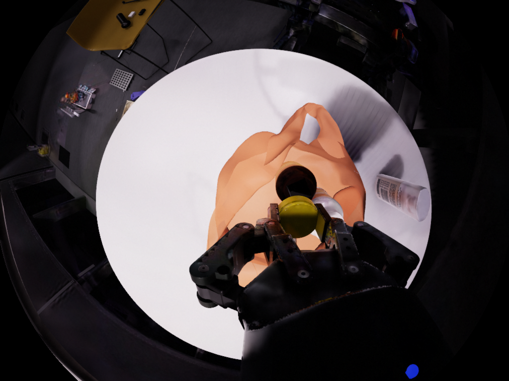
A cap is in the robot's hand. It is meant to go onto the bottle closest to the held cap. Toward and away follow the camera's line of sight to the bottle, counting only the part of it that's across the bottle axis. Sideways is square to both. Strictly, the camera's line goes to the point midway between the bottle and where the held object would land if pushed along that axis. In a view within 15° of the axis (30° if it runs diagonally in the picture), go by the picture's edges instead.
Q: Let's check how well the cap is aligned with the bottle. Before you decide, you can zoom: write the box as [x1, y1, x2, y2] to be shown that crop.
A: [250, 170, 350, 270]
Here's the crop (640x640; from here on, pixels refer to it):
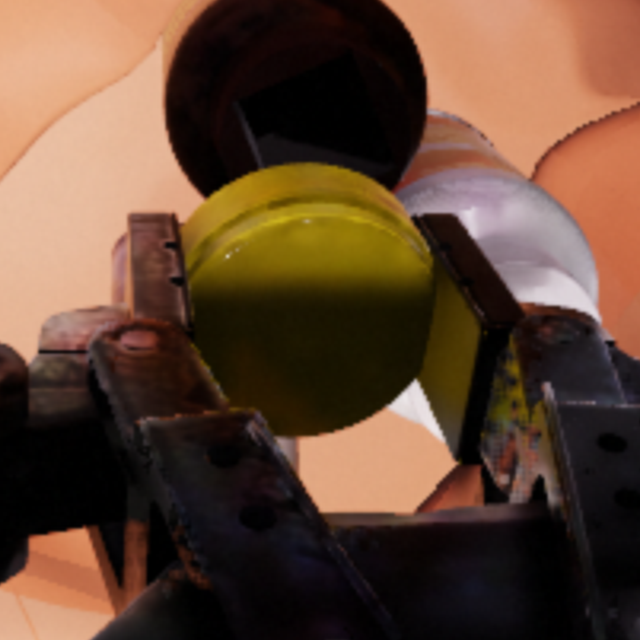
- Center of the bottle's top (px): [316, 138]
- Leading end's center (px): [294, 281]
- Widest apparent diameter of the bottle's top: 194 px
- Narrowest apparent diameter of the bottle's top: 186 px
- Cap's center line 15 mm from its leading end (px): [309, 339]
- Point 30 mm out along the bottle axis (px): [346, 190]
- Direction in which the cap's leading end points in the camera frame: [0.05, -0.43, 0.90]
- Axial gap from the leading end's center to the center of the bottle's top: 18.5 mm
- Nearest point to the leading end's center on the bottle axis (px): [333, 168]
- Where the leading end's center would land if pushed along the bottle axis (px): [282, 242]
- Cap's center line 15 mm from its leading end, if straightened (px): [306, 320]
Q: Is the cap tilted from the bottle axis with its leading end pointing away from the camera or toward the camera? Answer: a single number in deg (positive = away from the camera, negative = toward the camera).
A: -12
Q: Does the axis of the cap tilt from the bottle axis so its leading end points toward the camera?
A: Yes
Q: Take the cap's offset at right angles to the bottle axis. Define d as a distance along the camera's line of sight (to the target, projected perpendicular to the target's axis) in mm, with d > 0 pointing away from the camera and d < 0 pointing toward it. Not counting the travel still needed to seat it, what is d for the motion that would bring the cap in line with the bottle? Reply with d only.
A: -14.0
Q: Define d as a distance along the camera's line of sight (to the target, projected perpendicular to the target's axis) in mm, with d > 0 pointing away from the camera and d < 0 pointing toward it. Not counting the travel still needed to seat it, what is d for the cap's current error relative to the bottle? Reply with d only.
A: 14.0
